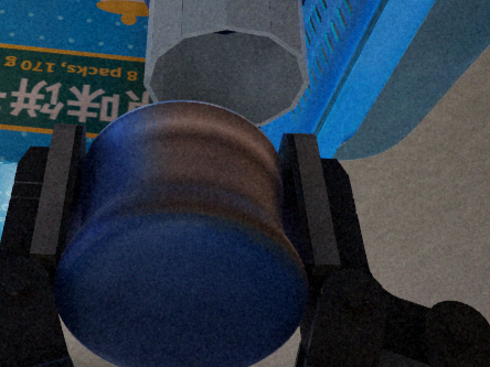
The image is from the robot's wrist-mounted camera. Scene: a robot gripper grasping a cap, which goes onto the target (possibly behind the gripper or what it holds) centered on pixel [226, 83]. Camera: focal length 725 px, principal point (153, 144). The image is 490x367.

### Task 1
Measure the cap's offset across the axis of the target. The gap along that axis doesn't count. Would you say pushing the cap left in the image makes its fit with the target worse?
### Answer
Yes
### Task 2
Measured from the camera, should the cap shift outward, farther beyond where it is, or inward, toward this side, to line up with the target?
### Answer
Inward
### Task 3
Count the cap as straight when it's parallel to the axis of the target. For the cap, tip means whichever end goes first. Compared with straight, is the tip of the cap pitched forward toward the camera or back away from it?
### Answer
The tip is pitched back away from the camera.
